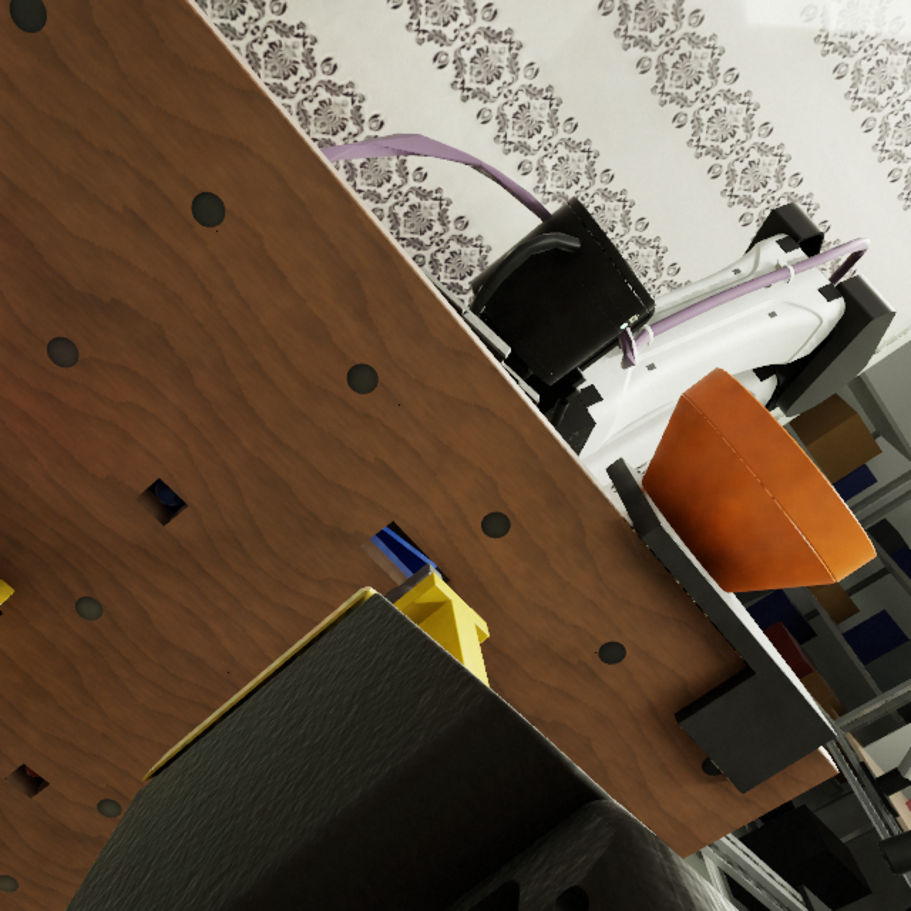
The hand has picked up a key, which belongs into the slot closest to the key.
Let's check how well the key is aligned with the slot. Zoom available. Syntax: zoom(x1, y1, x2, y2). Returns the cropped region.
zoom(300, 460, 530, 690)
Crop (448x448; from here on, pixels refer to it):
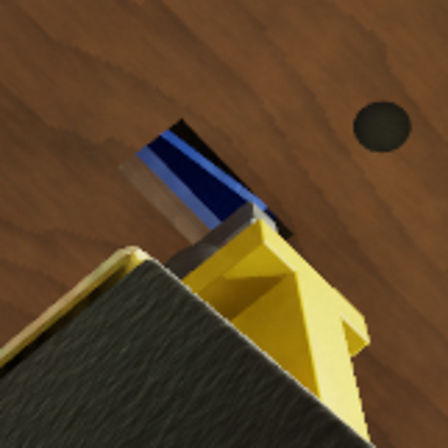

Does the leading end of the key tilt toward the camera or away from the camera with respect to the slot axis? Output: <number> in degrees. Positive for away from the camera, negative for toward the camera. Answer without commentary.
+2

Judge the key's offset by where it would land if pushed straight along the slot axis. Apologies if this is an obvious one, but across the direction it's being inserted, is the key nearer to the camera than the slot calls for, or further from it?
nearer

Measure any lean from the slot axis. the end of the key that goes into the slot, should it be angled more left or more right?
right
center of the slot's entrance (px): (206, 201)
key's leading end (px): (200, 262)
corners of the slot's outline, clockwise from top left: (118, 167), (181, 119), (292, 234), (229, 279)
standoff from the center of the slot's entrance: 17 mm
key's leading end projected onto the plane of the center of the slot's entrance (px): (213, 178)
